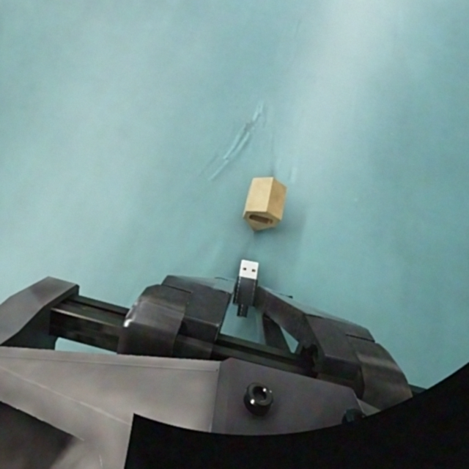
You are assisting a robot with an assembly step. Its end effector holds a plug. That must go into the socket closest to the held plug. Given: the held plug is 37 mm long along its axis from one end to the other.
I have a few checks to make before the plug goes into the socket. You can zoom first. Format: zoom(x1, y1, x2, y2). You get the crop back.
zoom(170, 170, 340, 340)
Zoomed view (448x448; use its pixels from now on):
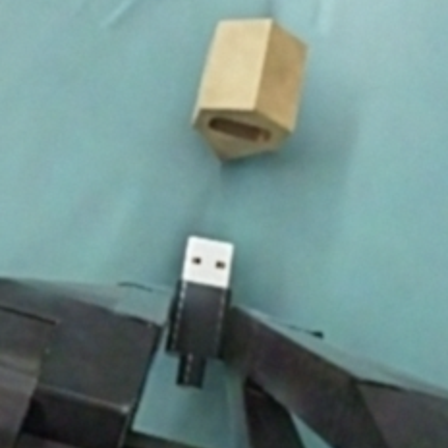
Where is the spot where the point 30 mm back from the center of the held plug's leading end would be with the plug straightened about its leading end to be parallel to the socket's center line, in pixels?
(186, 360)
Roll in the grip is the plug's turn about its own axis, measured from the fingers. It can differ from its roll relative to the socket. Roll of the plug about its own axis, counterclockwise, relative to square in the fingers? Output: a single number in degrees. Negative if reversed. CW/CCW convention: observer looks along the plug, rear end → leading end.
4
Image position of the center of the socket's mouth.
(240, 130)
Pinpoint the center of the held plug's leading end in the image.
(210, 244)
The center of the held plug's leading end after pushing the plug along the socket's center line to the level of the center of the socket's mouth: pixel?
(233, 137)
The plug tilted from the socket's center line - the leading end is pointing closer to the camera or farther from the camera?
farther
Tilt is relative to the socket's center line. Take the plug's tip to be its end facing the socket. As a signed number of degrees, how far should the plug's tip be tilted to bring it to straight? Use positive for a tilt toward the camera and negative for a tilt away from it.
+9°
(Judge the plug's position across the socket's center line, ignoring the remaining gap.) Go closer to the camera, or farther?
Closer.
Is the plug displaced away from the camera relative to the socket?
Yes
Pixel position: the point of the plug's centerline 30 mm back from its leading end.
(193, 358)
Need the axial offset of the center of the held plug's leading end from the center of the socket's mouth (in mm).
31 mm
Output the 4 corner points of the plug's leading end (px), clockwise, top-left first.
(189, 237), (234, 245), (232, 251), (187, 243)
